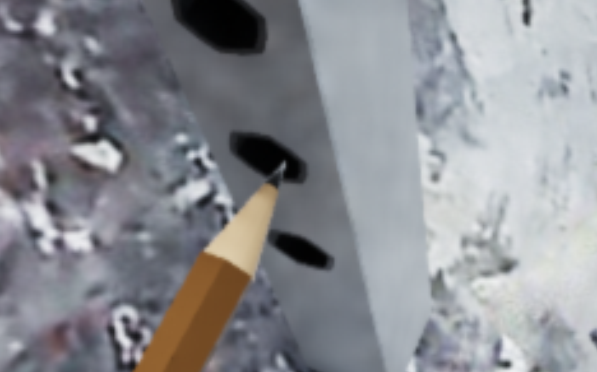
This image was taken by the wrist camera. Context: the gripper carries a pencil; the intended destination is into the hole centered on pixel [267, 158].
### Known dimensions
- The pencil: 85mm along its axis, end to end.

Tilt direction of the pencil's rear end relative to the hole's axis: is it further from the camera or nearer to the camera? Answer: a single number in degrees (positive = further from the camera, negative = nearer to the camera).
6
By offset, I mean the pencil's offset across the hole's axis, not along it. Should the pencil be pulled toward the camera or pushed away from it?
pushed
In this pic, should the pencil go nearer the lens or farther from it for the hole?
Farther
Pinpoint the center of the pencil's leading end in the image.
(286, 160)
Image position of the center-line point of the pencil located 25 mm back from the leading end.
(184, 343)
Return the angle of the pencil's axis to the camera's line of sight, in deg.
70 degrees
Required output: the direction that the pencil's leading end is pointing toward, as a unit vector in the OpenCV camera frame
[0.50, -0.83, 0.25]
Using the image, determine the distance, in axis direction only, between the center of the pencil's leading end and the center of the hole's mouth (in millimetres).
6.1 mm
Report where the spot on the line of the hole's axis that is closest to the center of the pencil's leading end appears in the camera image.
(248, 193)
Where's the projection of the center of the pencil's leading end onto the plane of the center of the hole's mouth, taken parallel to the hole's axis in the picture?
(307, 120)
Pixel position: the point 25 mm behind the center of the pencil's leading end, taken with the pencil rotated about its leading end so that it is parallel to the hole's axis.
(190, 342)
